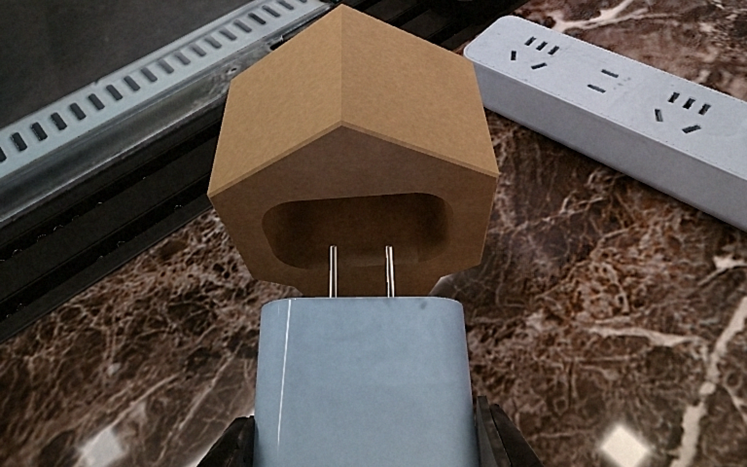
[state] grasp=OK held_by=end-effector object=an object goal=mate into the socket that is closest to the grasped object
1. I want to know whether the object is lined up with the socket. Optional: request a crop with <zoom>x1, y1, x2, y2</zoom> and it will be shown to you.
<zoom>150, 17, 600, 467</zoom>
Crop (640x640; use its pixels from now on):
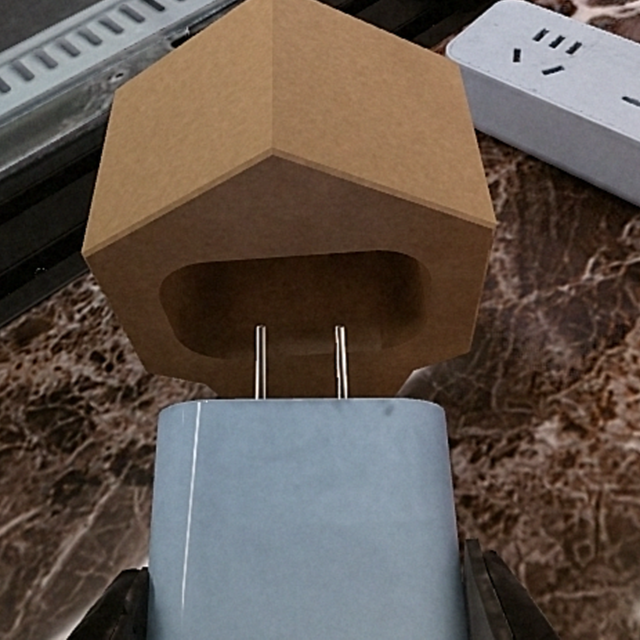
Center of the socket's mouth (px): x=297, y=310
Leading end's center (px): x=300, y=328
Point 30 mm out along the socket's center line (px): x=301, y=485
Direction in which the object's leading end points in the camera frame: [-0.03, -0.91, 0.41]
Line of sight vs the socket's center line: 55°
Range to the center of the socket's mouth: 11.5 cm
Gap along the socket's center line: 2.5 mm
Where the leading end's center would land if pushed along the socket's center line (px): x=299, y=316
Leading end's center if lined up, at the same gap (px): x=298, y=323
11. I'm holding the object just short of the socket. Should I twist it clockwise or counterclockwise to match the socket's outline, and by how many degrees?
Counterclockwise, 8 degrees.
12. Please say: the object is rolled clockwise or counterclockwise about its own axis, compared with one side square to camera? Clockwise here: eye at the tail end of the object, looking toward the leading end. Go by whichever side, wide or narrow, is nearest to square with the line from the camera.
Clockwise
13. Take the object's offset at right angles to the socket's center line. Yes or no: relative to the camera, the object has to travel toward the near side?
Yes
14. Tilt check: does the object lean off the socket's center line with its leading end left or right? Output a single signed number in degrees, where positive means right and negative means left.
0
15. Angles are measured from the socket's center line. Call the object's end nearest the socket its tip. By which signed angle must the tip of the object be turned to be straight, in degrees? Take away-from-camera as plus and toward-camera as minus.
+11°
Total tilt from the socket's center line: 11°
